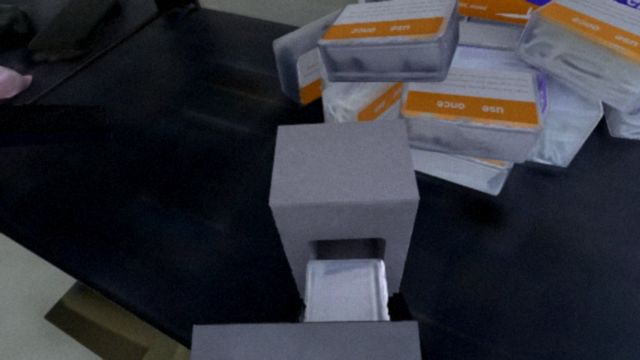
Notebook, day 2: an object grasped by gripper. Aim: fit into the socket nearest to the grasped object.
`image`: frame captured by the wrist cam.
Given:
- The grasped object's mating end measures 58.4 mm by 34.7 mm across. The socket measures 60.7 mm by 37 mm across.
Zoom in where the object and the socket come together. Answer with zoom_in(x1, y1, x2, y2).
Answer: zoom_in(260, 190, 430, 360)
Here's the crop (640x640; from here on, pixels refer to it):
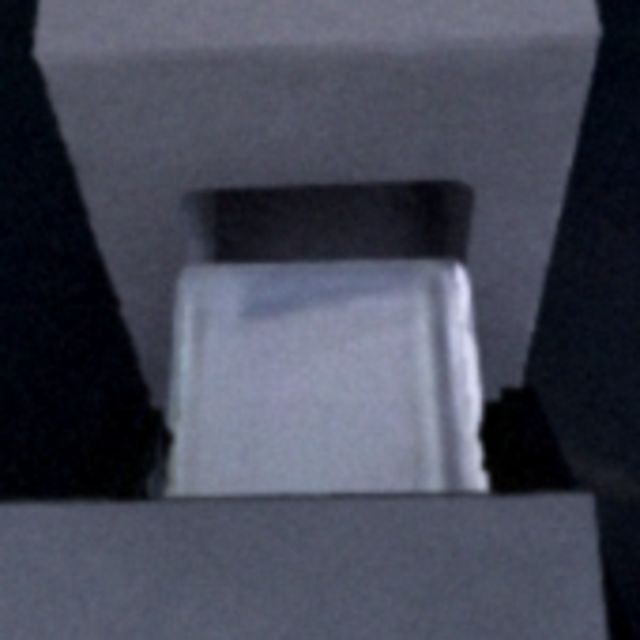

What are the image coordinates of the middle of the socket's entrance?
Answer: [328, 290]

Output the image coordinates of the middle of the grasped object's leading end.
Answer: [330, 352]

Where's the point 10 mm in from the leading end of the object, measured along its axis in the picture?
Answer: [332, 425]

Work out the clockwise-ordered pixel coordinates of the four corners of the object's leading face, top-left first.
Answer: [181, 256], [458, 246], [452, 430], [229, 435]

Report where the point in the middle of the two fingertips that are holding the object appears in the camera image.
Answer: [327, 511]

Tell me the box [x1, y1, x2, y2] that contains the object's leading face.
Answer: [181, 246, 458, 435]

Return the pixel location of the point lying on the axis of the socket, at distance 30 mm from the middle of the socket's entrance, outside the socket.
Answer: [337, 514]

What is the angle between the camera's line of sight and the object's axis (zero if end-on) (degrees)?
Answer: 64

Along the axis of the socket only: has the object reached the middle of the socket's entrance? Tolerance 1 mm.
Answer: No

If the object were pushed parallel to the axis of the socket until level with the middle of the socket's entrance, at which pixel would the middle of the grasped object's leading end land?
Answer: [327, 283]

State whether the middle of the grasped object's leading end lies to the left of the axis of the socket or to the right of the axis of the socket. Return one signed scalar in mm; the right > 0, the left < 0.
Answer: -0.1

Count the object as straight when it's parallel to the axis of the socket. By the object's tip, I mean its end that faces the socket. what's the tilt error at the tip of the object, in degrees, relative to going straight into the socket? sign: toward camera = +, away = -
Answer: -3°

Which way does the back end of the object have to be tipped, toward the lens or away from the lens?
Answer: Away from the lens

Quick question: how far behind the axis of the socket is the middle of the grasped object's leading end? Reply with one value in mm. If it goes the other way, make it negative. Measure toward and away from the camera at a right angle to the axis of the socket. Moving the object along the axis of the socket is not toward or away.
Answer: -2.2

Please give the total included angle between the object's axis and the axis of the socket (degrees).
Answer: 3
